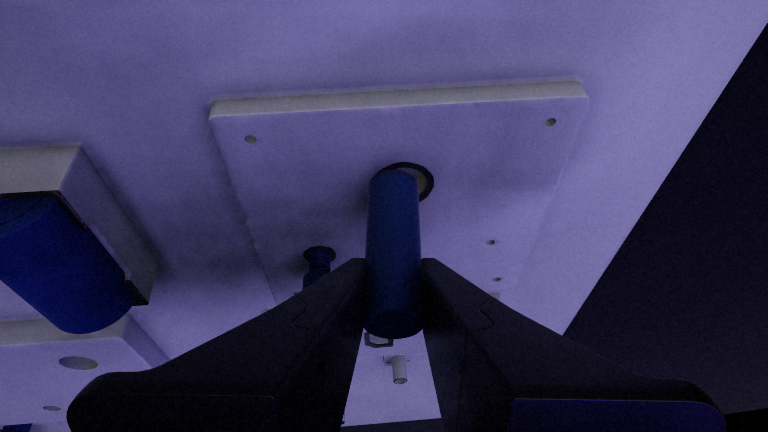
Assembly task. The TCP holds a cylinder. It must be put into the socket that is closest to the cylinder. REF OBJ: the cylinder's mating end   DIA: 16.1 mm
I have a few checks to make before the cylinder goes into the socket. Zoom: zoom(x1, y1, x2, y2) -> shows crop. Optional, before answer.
zoom(240, 100, 500, 360)
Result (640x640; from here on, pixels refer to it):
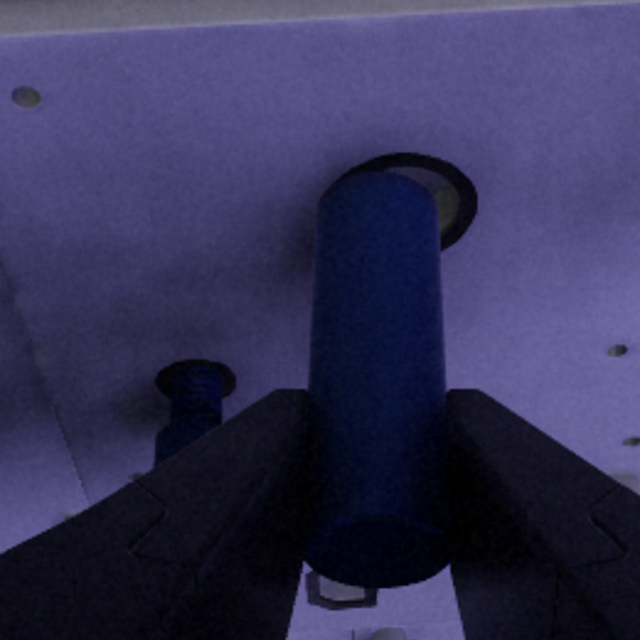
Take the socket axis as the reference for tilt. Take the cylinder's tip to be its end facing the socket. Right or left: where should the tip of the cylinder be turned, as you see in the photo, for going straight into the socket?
left
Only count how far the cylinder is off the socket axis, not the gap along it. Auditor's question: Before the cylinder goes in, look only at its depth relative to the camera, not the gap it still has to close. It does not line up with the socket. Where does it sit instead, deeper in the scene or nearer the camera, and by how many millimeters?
Nearer the camera, 5.4 mm
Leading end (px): (377, 212)
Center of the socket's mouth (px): (398, 211)
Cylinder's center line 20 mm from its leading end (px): (376, 332)
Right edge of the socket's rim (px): (460, 202)
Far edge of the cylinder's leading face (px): (382, 252)
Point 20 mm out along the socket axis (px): (414, 326)
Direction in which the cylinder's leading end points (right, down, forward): [0.02, -0.76, 0.65]
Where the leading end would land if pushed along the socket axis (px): (373, 187)
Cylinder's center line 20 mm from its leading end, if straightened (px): (392, 333)
